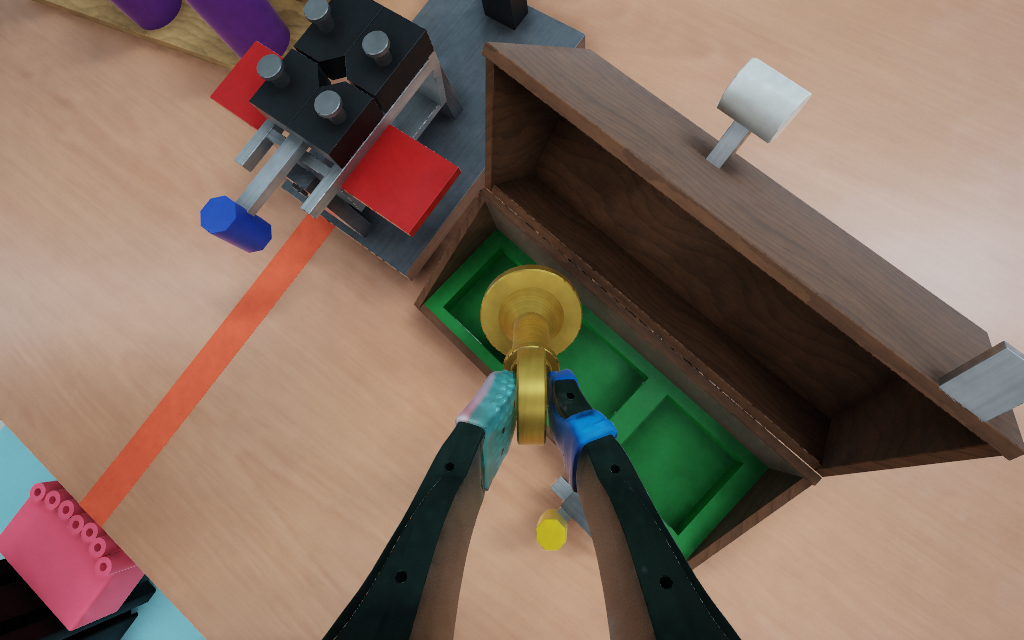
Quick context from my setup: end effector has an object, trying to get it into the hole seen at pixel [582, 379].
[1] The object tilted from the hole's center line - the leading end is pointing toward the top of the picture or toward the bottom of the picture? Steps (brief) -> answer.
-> Leading end at (531, 311)
50 mm back along its center line: (531, 378)
If it were straight, that would be at (514, 276)
The difference has a component of 96.8 px toward the bottom of the picture
At about 3.23 px/mm, that's 96.8 / 3.23 = 30.0 mm
Its top leans asin(30.0 / 50) = 37° that way, so its leading end points toward the top of the picture
Answer: up
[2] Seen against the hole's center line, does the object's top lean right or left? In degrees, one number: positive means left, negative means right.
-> -4
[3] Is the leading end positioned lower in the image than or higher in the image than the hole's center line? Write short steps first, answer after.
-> Leading end at (531, 311), hole at (582, 379)
Gap along the axis ≈ 42.6 mm
Pushed straight in, it lands at (539, 329)
Its miss has a component of 50.2 px toward the top of the picture
Scale that way ≈ 2.07 px/mm
Offset = 50.2 / 2.07 = 24.3 mm
Answer: higher
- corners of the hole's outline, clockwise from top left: (579, 315), (649, 377), (585, 446), (518, 380)
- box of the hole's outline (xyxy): [518, 315, 649, 446]
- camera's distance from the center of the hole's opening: 23.1 cm
